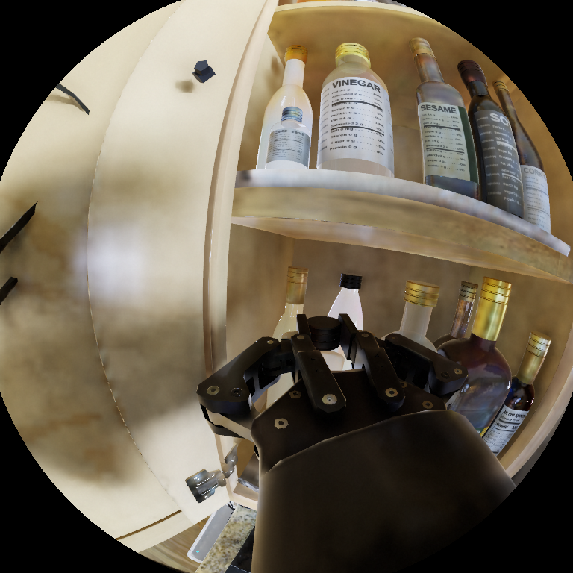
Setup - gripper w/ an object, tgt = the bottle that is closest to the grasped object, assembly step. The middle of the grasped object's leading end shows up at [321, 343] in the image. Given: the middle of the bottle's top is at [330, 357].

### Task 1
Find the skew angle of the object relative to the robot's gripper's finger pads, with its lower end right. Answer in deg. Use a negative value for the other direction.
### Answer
0
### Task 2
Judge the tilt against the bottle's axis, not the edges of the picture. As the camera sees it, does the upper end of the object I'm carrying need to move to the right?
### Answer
Yes
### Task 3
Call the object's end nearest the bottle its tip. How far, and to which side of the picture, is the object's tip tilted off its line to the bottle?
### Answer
5° to the right
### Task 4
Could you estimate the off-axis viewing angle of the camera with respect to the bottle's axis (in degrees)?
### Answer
61°
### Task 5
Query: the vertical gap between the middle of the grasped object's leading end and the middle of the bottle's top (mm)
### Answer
12.3 mm
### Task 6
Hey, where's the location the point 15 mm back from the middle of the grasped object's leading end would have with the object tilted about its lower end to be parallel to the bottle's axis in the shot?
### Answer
[324, 326]
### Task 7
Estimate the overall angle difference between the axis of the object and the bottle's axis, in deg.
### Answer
5°
